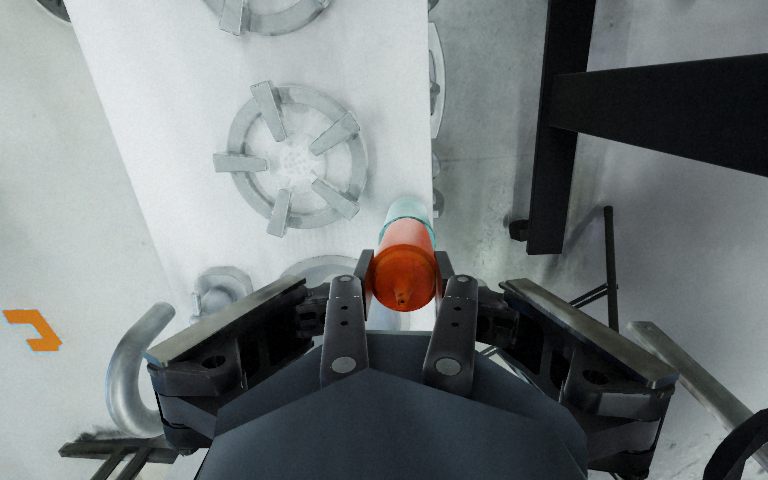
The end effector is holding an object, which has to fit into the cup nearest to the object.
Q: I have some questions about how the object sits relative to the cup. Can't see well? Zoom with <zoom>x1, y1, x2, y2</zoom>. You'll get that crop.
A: <zoom>280, 150, 570, 440</zoom>
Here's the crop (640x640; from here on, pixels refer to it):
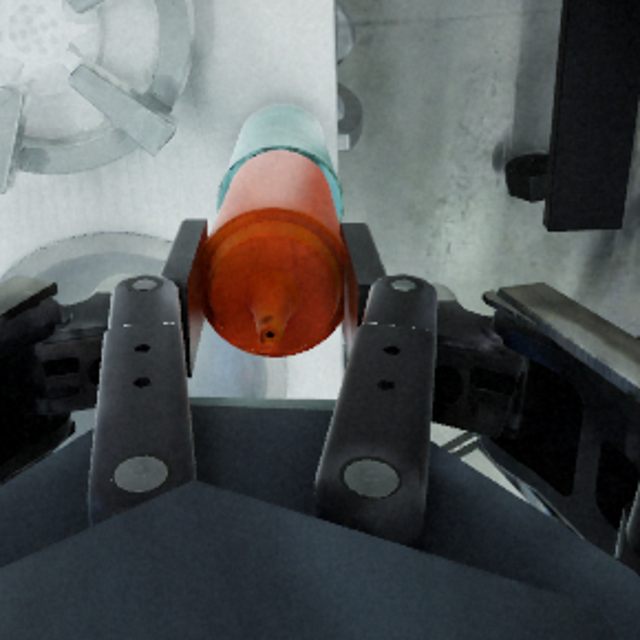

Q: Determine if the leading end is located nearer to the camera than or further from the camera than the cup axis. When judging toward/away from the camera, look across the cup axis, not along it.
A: Nearer

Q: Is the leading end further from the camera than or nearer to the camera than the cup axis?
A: Nearer

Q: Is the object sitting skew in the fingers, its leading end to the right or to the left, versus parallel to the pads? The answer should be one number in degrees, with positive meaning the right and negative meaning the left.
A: 0.9

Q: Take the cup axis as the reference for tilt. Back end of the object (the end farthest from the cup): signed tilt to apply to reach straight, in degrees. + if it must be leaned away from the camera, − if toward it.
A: 10.9°

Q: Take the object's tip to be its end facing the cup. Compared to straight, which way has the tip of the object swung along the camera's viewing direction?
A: Away from the camera

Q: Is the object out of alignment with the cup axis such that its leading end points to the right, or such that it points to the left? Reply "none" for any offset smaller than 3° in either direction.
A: none

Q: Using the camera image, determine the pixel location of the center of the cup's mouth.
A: (279, 206)

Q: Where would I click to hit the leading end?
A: (279, 200)

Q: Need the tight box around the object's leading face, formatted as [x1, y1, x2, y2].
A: [228, 149, 331, 250]

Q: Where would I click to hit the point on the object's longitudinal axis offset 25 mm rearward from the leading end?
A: (278, 219)

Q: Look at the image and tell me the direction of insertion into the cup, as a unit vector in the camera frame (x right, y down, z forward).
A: [0.07, -0.40, 0.91]

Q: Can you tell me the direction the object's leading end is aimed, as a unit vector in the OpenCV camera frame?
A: [0.08, -0.22, 0.97]

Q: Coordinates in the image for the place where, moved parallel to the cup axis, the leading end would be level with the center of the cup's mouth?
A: (280, 171)

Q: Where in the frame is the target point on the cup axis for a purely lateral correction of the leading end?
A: (279, 239)

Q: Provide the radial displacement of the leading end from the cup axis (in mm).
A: 14
